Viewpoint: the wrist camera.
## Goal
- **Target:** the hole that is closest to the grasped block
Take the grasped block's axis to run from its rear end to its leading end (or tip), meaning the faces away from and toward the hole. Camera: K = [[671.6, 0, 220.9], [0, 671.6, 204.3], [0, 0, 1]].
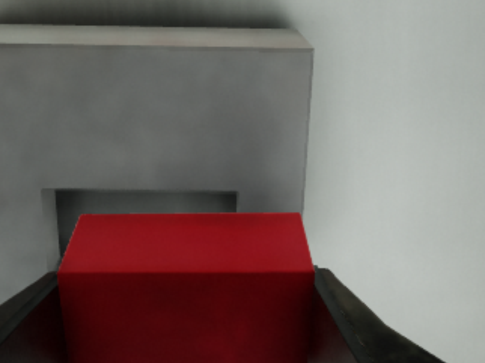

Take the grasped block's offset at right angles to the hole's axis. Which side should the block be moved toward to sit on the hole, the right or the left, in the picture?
left

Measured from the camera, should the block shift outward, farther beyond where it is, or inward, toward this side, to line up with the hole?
Outward

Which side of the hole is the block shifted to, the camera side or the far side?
The camera side, 9 mm.

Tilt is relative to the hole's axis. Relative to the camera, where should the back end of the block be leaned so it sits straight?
Toward the camera

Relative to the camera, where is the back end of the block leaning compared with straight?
Away from the camera

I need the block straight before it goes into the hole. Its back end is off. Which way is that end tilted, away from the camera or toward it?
Away from the camera.
